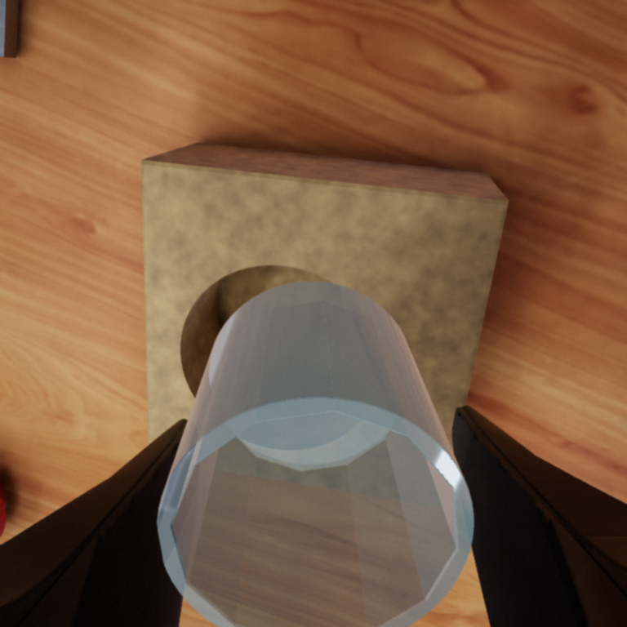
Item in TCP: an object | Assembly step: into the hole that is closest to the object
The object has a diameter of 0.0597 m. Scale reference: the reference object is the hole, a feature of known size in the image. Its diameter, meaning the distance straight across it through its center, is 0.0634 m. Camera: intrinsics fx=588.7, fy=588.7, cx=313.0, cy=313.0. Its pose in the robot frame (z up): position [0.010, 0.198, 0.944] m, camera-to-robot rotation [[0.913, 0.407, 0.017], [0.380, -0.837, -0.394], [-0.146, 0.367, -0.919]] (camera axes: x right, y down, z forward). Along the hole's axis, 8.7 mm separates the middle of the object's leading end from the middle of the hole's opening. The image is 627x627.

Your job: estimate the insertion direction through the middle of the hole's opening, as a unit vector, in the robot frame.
[0.00, 0.00, -1.00]

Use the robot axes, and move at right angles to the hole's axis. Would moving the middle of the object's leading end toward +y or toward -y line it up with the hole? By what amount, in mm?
-y, 5 mm

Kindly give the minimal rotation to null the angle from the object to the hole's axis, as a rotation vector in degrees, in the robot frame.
[5, -8, 0]

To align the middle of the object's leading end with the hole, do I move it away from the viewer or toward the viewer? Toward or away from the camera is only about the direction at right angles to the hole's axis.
Away

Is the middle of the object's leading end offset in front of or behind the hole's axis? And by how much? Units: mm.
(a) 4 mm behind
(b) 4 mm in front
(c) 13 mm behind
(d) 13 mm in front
b

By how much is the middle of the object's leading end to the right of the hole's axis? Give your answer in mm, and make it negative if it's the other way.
11

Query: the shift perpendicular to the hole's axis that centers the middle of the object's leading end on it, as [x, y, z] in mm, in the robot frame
[-10.3, -4.7, 0.0]

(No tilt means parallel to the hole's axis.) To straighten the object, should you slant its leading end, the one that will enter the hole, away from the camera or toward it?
toward

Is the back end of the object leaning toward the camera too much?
Yes

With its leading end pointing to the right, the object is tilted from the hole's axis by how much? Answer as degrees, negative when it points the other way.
-9

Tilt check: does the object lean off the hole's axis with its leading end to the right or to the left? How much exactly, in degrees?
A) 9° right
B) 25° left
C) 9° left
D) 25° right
C

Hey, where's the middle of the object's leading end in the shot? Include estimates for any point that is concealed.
[310, 378]

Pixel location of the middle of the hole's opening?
[278, 363]

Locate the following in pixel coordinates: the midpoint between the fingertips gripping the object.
[311, 406]

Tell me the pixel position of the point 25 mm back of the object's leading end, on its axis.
[312, 423]

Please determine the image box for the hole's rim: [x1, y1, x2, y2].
[180, 265, 381, 449]

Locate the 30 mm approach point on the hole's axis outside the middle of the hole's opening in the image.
[255, 414]

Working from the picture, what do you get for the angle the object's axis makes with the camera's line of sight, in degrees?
27°

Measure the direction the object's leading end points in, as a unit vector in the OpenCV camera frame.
[-0.02, -0.35, 0.93]

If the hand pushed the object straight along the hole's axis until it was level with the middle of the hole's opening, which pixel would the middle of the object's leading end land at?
[315, 364]

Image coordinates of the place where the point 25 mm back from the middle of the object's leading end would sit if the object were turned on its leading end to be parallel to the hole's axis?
[296, 424]
